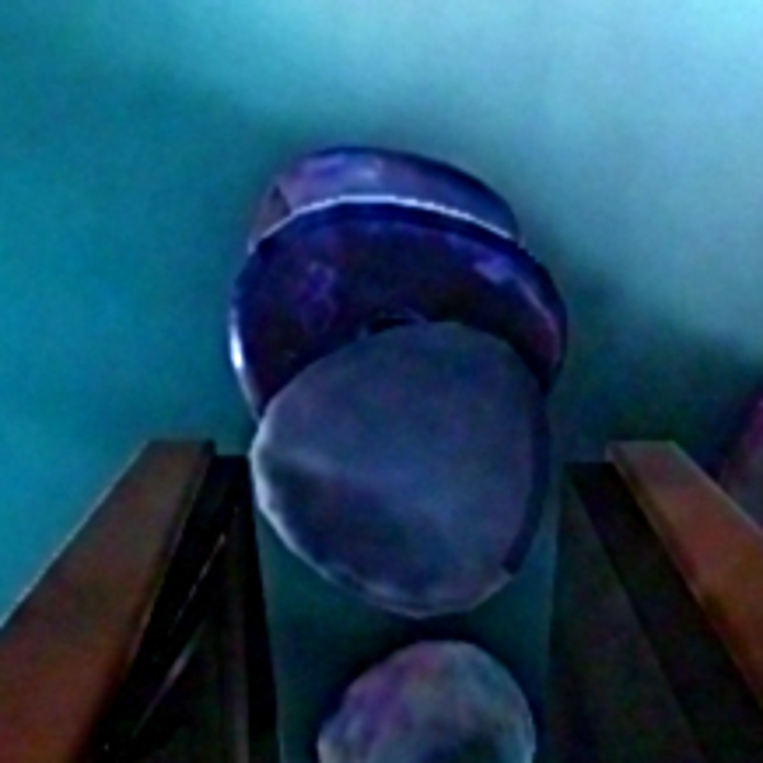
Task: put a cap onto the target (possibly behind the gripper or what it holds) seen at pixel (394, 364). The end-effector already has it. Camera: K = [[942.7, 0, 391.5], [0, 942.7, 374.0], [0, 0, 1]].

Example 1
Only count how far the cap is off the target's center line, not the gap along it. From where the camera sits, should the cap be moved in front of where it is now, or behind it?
in front
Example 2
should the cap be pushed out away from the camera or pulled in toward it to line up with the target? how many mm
pulled in toward the camera, 6.2 mm
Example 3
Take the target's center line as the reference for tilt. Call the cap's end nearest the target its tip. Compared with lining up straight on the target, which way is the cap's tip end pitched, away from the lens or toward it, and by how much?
Away from the lens, 16°
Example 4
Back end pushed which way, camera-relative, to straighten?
Away from the camera.
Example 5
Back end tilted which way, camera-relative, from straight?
Toward the camera.
